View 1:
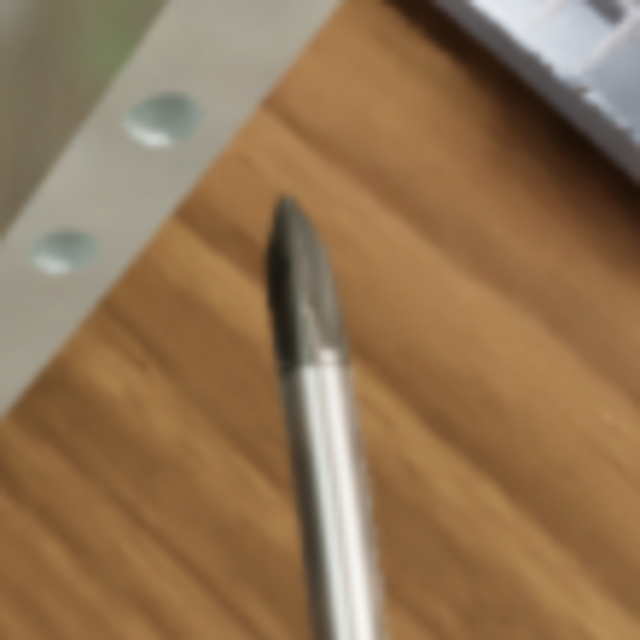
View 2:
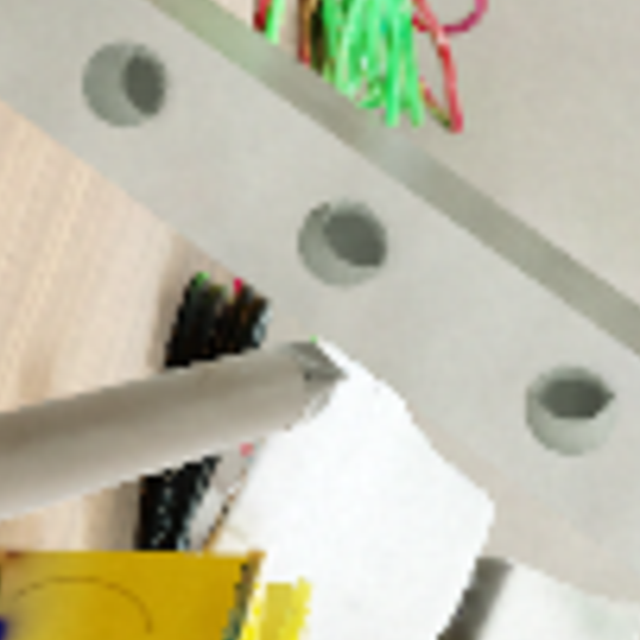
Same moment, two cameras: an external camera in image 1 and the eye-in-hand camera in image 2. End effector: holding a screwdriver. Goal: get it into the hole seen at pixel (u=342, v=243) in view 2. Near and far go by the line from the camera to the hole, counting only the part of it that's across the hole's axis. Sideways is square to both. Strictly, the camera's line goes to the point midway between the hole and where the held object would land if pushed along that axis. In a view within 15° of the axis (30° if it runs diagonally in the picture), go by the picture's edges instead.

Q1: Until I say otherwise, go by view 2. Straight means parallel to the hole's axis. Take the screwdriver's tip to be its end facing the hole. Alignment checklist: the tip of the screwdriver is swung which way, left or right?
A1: right

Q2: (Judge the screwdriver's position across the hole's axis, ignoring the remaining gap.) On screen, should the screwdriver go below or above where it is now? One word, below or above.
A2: above

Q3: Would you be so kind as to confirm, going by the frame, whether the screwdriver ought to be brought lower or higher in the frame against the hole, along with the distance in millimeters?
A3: Higher, 8.8 mm

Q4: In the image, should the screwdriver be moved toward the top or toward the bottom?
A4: Top
